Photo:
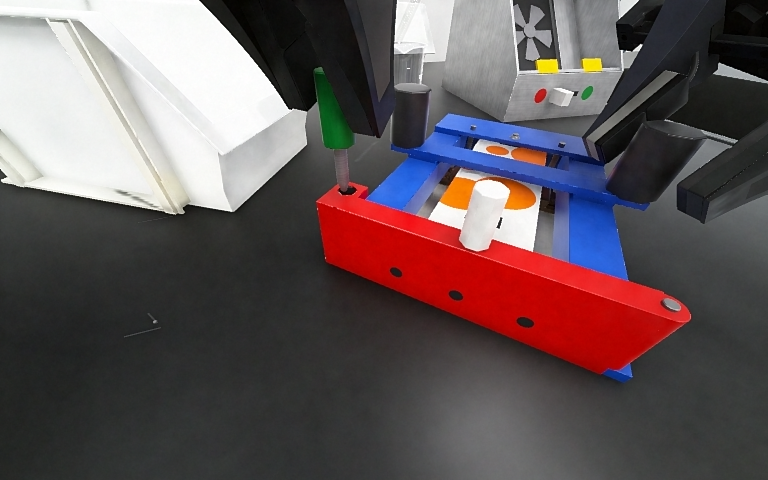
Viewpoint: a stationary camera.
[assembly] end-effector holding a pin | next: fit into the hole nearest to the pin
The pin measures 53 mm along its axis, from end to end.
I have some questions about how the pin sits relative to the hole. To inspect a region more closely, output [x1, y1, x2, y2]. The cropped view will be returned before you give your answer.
[300, 130, 400, 230]
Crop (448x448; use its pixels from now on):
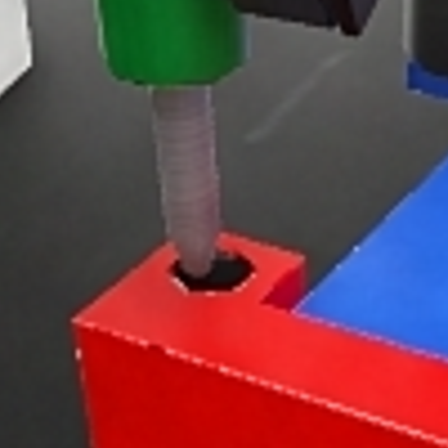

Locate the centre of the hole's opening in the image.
(212, 269)

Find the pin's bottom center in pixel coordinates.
(197, 270)

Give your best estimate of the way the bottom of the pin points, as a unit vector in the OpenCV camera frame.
[-0.01, 0.75, 0.66]

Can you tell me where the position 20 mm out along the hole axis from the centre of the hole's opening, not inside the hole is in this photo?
(201, 105)

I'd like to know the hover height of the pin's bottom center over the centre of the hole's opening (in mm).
2 mm

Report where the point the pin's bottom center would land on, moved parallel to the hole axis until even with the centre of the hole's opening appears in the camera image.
(198, 283)

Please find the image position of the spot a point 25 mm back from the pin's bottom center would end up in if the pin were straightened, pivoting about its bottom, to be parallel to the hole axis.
(181, 54)

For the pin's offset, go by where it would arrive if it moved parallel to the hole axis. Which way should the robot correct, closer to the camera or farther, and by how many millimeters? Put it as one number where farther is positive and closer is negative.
+3 mm

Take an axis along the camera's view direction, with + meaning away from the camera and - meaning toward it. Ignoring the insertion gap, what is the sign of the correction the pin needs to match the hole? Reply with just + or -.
+

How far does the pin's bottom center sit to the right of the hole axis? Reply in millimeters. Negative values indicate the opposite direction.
-2

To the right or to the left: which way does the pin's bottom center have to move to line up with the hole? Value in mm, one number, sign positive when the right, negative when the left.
2

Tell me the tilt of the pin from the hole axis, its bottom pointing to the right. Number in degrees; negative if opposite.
1
